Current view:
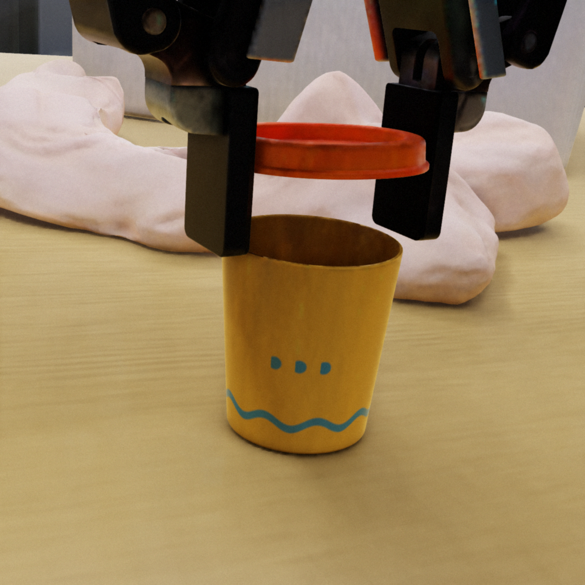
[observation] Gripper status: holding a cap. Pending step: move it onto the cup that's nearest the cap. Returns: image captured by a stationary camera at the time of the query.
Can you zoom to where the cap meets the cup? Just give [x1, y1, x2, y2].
[180, 50, 500, 370]
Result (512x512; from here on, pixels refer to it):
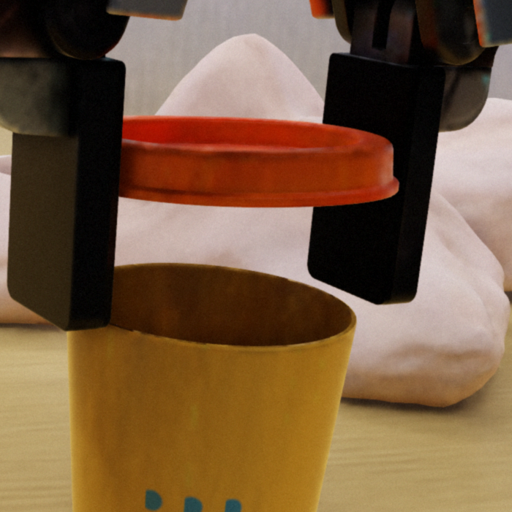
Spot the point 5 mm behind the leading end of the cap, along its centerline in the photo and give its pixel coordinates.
[225, 150]
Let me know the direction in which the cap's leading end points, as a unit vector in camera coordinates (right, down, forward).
[-0.03, 0.96, 0.29]
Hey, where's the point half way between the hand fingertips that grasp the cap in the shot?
[215, 317]
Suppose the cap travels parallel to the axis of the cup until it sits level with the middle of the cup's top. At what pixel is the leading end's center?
[211, 301]
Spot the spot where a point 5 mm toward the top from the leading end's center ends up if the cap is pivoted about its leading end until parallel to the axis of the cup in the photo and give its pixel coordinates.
[227, 150]
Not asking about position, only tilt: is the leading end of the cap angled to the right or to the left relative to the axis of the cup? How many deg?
4 degrees right
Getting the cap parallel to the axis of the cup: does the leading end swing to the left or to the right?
Left
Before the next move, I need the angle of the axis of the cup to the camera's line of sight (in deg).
73
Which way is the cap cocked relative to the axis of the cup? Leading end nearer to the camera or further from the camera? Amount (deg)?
3 degrees nearer
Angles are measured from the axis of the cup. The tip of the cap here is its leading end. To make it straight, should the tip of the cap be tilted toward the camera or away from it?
The tip should be tilted 3° away from the camera.
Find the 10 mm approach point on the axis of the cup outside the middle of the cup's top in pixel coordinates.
[218, 240]
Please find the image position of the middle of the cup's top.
[212, 301]
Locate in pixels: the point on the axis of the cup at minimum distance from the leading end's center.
[225, 183]
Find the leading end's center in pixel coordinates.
[224, 182]
